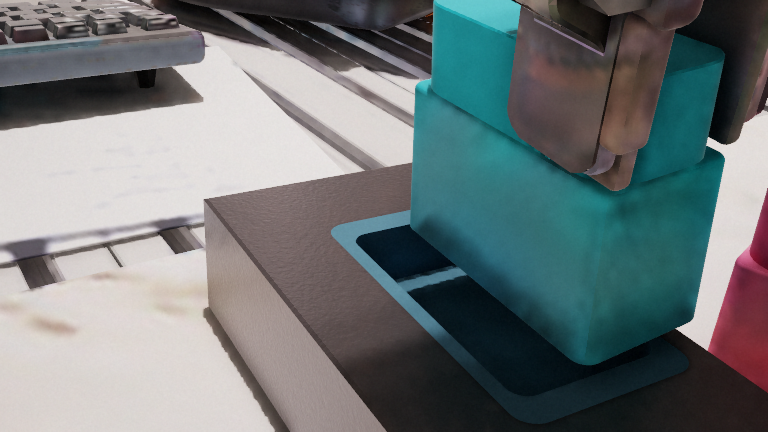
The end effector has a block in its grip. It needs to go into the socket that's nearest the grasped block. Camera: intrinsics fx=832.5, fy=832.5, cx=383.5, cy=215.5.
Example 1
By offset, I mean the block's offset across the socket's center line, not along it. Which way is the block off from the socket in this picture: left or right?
right

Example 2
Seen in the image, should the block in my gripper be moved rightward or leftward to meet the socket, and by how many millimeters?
Leftward, 10.1 mm

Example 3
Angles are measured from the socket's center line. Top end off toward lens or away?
toward

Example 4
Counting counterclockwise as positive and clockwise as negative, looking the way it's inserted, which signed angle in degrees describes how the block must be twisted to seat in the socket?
-2°

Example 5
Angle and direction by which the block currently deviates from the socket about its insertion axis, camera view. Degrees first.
2° counterclockwise

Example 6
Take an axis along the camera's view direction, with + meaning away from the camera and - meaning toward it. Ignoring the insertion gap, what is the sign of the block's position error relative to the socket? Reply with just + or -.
+

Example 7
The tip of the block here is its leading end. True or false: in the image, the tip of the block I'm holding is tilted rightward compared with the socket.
True
